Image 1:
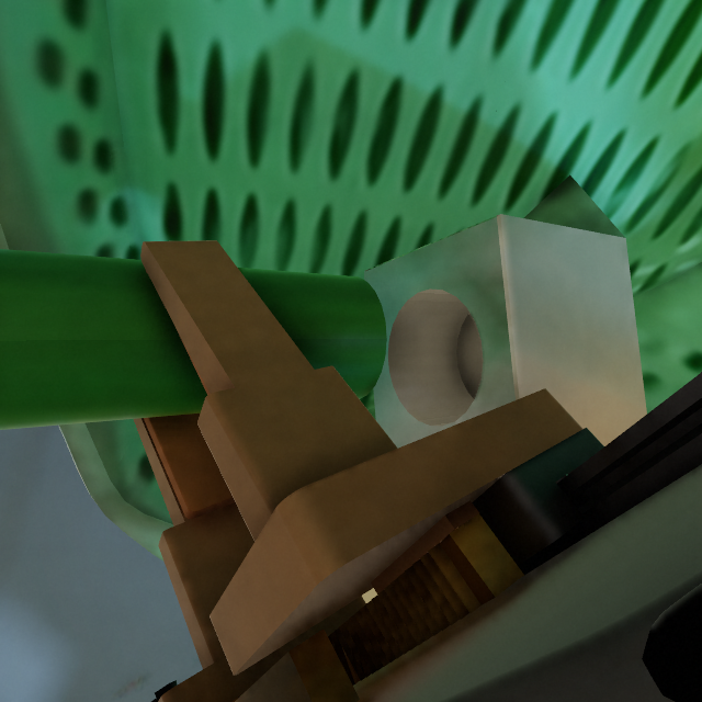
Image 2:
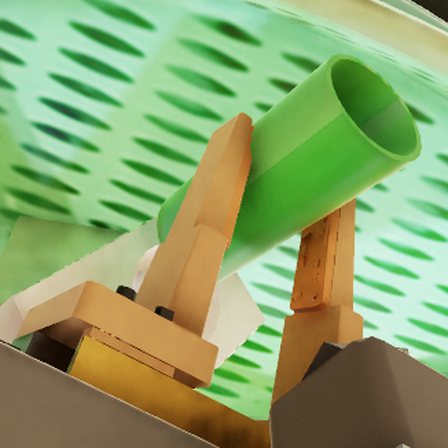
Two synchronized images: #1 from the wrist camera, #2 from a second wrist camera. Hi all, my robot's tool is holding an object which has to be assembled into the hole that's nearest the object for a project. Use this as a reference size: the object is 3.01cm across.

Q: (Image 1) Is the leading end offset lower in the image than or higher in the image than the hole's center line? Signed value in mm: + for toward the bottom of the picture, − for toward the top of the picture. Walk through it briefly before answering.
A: Leading end at x=349, y=338, hole at x=429, y=357
Gap along the axis ≈ 15.2 mm
Pushed straight in, it lands at x=398, y=337
Its miss has a component of 20.9 px toward the top of the picture
Scale that way ≈ 3.96 px/mm
Offset = 20.9 / 3.96 = 5.3 mm
Answer: -5.3

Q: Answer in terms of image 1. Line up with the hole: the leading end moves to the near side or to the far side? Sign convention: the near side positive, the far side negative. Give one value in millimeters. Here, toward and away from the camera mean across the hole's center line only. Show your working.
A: Image 1: leading end at x=349, y=338, hole at x=429, y=357
Image 2: leading end at x=197, y=235, hole at x=178, y=294
Let g be the gap along the axis, d the offset away from image 1's camera, and s the offset downward in image 1
s ≈ -5.3 mm
In image 1 it looks 19.2 mm out along the axis: 0.74 g + 0.68 d + 0.02 s = 19.2
In image 2 it looks -11.9 mm across the axis (down is positive): -1.0 d - 0.02 s = -11.9
Solving: g = 15.1 mm, d = 12.0 mm
Answer: 12.0

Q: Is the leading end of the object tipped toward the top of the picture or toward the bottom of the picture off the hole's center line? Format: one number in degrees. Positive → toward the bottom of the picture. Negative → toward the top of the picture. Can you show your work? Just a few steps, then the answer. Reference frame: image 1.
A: Leading end at x=349, y=338
50 mm back along its center line: x=128, y=339
If it were straight, that would be at x=128, y=341
The difference has a component of 2.9 px toward the top of the picture
At about 5.27 px/mm, that's 2.9 / 5.27 = 0.6 mm
Its back end leans asin(0.6 / 50) = 1° that way, so its leading end points toward the bottom of the picture
Answer: 1

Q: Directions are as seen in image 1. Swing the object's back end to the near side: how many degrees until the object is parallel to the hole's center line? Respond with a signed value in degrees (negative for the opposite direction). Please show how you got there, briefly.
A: If it were straight, the object would be seen about 57° from end-on
It's seen about 58° from end-on
Its back end leans 58 - 57 = 1° to the far side, so its leading end points to the near side
Answer: 1
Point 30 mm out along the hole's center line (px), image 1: x=322, y=362
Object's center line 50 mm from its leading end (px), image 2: x=302, y=158
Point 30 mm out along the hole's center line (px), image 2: x=233, y=260
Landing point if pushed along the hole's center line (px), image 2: x=172, y=253
